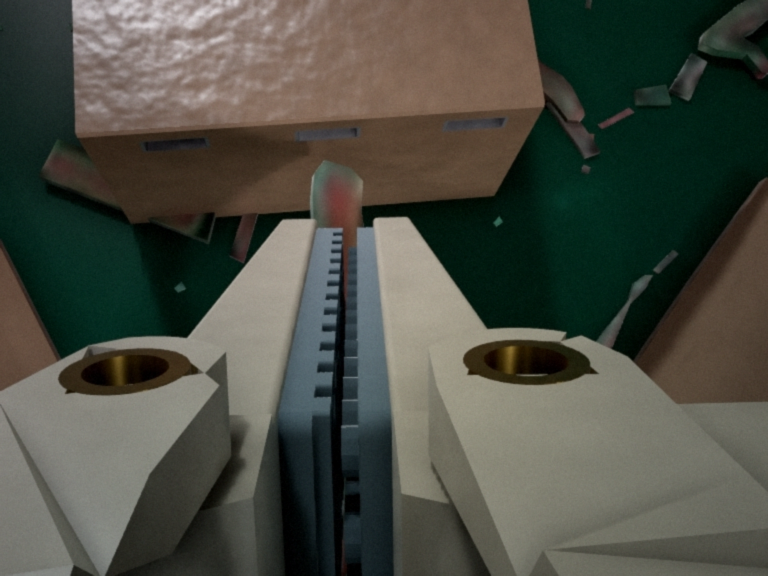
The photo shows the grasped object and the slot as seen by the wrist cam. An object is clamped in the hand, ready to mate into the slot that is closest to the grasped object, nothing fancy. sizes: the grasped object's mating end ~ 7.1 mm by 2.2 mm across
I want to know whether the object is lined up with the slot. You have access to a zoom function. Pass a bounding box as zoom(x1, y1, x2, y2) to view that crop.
zoom(260, 80, 430, 250)
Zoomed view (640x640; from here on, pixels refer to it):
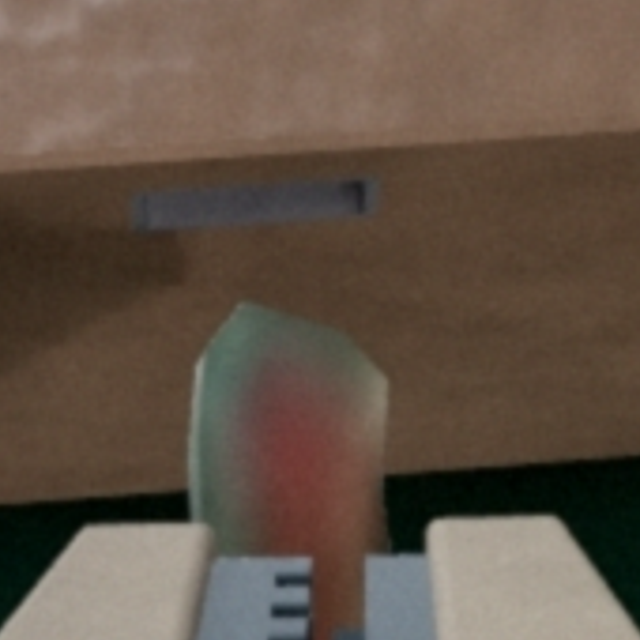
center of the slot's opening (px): (255, 204)
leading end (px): (274, 311)
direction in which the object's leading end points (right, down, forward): [-0.09, -0.97, 0.23]
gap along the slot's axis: 5.3 mm
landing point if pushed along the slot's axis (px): (260, 171)
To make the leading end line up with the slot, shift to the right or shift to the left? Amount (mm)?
0.3 mm left
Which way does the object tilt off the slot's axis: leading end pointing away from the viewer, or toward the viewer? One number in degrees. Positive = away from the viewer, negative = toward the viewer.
-1
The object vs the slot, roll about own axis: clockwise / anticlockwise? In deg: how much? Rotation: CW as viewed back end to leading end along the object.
9° clockwise
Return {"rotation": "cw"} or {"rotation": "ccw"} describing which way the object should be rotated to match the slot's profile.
{"rotation": "ccw"}
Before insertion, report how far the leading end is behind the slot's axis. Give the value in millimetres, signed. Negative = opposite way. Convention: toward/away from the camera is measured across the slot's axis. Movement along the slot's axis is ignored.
-2.7
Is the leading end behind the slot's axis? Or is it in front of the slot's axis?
in front
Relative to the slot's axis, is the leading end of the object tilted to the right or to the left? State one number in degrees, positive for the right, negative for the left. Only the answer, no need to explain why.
+1
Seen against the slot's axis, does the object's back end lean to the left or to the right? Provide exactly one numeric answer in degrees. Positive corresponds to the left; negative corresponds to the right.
+1
